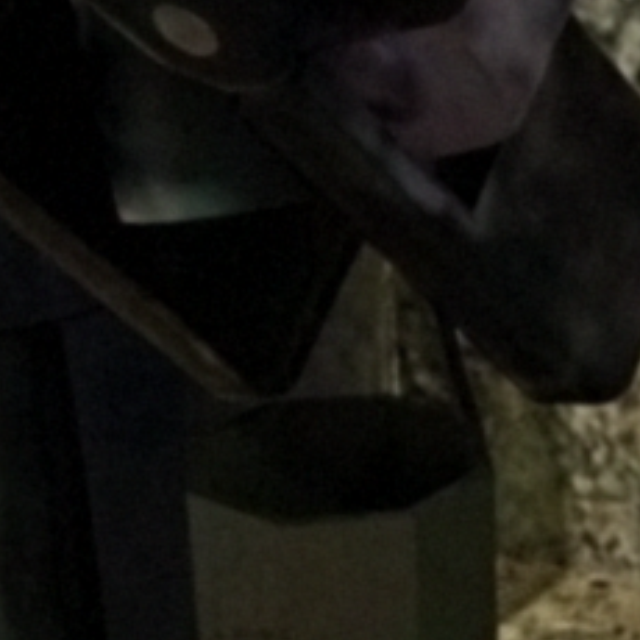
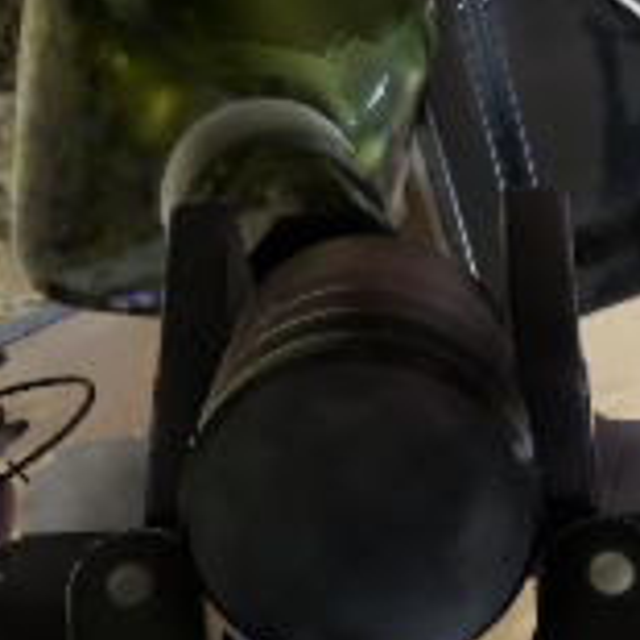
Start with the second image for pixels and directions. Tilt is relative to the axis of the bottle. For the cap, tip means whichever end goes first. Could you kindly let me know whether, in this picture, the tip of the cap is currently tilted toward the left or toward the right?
The tip is tilted toward the right.

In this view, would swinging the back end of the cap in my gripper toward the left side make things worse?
Yes

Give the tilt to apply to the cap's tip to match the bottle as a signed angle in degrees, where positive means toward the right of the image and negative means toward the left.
-15°
